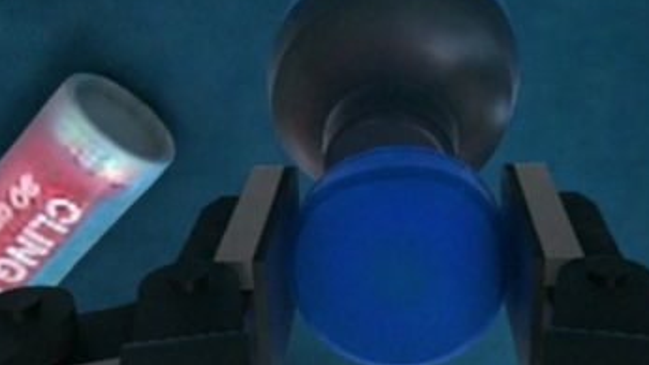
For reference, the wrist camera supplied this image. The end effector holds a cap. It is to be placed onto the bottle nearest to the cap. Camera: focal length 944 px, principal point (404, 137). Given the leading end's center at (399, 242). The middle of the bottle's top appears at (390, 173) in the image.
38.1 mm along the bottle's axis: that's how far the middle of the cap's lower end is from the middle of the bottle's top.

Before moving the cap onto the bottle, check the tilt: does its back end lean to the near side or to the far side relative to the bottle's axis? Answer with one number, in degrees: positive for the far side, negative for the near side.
-17

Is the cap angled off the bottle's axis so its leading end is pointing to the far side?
yes

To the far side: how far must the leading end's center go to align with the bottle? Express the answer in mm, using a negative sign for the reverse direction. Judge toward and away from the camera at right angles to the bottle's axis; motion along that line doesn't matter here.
+8.0

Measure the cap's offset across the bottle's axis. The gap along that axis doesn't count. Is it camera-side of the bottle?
Yes.

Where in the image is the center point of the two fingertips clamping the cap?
(399, 234)

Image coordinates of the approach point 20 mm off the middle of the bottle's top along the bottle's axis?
(390, 225)

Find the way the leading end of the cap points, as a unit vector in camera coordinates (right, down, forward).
[-0.02, -0.16, 0.99]

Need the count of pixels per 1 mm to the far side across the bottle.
4.3

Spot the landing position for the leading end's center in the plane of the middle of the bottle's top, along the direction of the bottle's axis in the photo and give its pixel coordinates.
(398, 138)
